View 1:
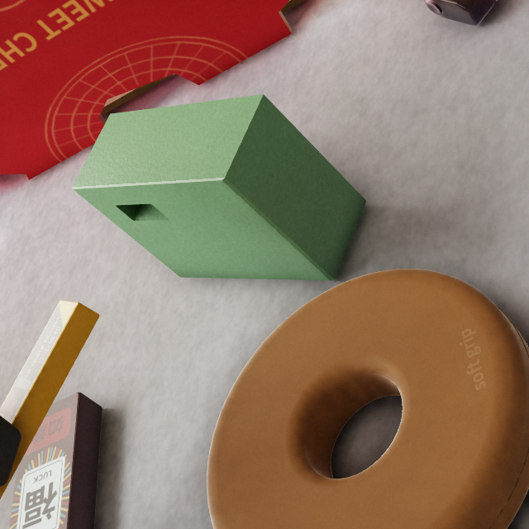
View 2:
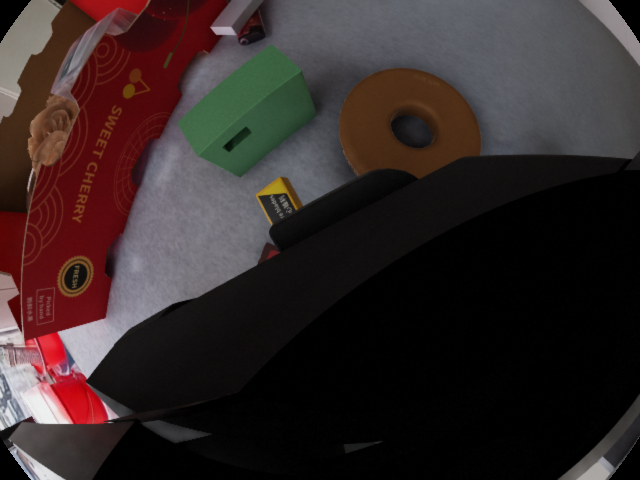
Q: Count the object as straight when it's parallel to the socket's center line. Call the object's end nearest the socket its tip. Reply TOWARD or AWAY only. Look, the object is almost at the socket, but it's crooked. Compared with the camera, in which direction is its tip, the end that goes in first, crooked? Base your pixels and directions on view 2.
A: TOWARD
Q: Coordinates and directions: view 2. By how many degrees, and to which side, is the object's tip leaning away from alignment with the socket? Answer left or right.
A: 8 degrees, right
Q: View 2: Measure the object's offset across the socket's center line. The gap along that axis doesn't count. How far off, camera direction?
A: 5 mm too close to the camera.
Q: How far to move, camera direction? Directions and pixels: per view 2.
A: 5 mm away from the camera.
